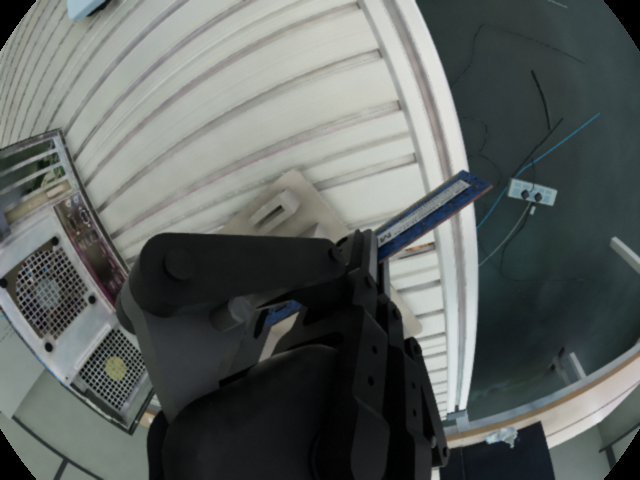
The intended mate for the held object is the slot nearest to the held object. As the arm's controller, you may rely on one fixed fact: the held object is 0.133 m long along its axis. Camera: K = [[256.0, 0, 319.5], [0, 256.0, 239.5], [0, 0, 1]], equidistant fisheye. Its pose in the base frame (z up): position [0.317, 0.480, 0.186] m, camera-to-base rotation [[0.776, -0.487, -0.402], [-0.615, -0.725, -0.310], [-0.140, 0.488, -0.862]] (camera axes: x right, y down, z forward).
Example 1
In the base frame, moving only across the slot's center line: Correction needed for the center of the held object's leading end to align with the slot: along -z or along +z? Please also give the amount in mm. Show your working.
Move toward the bottom of the picture ≈ 2.5 mm, along [0.00, -0.86, 0.51]
Move to the far side ≈ 12.8 mm, along [0.00, -0.51, -0.86]
z: 2.5 × 0.51 + 12.8 × -0.86 = -9.7 mm
=> -z, 9.7 mm

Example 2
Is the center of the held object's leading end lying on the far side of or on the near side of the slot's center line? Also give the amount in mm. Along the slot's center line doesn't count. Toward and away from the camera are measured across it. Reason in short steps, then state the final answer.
Leading end at (269, 312), slot at (262, 319)
Gap along the axis ≈ 19.9 mm
Pushed straight in, it lands at (248, 321)
Its miss has a component of 13.4 px to the near side
Scale that way ≈ 1.05 px/mm
Offset = 13.4 / 1.05 = 12.8 mm
=> Near side, 12.8 mm

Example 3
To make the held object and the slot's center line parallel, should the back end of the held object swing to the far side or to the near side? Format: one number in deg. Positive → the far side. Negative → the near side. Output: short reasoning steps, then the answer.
Leading end at (269, 312)
50 mm back along its center line: (336, 271)
If it were straight, that would be at (337, 277)
The difference has a component of 2.4 px to the far side
At about 0.82 px/mm, that's 2.4 / 0.82 = 2.9 mm
Its back end leans asin(2.9 / 50) = 3° that way, so its leading end points to the near side
=> -3

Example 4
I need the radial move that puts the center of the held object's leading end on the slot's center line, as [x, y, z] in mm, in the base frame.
[0.0, -8.6, -9.8]

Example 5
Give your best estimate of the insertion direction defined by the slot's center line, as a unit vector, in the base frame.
[-1.00, 0.00, 0.00]

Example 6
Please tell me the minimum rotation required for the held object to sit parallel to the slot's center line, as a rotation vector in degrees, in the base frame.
[0, -5, -1]

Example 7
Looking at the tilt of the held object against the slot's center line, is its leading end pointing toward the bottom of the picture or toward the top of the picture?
Down

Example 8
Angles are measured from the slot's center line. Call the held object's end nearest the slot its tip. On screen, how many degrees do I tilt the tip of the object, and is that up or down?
3°, up

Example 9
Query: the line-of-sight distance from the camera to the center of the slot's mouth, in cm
17.8 cm

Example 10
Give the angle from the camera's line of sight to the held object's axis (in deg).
52°
